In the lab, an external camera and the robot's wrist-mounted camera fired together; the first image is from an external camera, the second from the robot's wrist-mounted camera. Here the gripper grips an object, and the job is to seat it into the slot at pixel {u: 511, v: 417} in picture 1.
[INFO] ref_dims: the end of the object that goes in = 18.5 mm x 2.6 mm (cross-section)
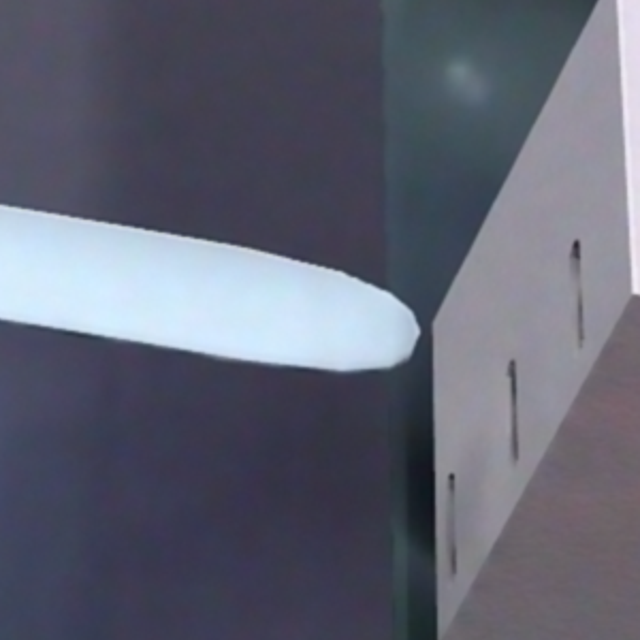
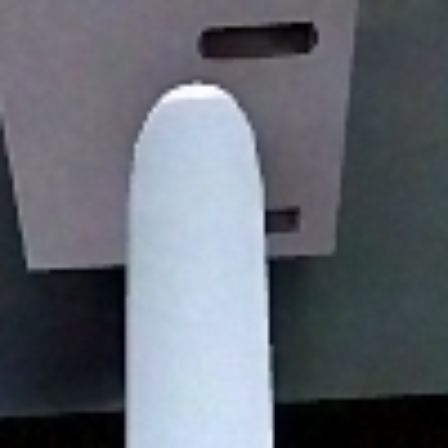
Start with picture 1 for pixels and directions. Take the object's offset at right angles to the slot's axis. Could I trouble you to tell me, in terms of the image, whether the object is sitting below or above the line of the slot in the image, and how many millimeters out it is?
Above, 7.7 mm
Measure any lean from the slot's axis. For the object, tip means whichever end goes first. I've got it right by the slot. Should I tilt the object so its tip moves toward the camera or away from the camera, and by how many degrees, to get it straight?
Tip away from the camera, 2.8°
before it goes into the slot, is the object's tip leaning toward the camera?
yes
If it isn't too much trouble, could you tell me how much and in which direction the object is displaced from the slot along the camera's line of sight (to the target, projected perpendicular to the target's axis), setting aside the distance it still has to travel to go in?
7.4 mm away from the camera
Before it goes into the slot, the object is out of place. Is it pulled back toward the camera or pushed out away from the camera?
Pushed out
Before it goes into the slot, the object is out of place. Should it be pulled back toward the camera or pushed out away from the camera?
Pulled back
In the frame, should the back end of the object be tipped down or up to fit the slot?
up
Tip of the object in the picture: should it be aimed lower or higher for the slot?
lower
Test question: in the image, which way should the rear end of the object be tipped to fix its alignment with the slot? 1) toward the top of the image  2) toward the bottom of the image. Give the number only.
1
